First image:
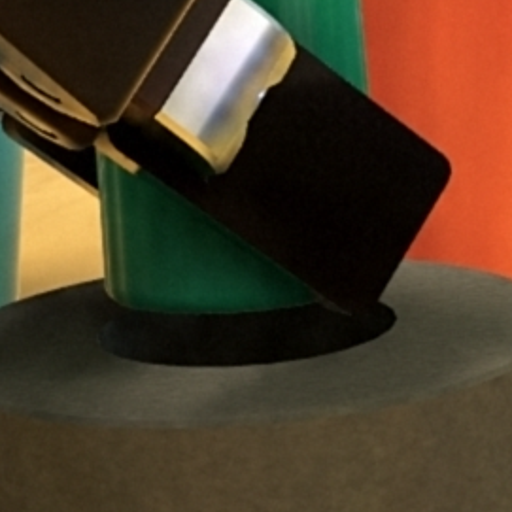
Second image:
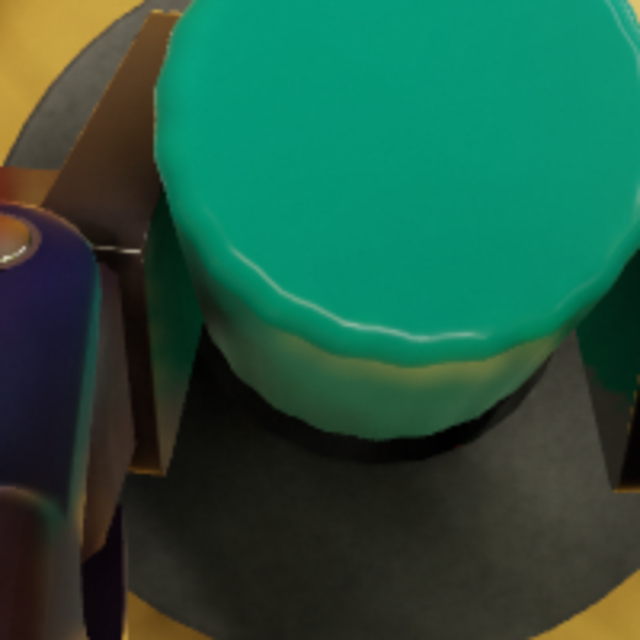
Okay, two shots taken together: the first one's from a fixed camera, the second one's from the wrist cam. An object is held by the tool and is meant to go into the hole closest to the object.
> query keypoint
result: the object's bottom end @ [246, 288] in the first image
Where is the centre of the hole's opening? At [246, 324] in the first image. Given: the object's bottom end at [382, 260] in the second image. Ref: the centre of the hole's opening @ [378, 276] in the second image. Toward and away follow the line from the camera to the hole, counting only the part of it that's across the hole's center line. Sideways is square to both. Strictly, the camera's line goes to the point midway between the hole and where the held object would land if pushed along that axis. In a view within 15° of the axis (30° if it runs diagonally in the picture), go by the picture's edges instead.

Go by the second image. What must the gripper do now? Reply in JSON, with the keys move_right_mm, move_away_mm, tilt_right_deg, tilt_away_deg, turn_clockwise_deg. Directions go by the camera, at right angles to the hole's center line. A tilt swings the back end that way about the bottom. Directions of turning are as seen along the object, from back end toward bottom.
{"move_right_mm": 0.3, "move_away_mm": -0.3, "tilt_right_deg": 3, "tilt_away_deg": 0, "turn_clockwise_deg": 0}
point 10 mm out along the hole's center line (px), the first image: [240, 246]
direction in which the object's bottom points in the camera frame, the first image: [0.08, 0.99, 0.08]
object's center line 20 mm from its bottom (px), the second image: [397, 192]
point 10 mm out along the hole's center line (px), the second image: [391, 250]
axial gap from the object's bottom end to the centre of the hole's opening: 4.5 mm
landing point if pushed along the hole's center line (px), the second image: [376, 272]
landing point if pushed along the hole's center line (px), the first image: [249, 324]
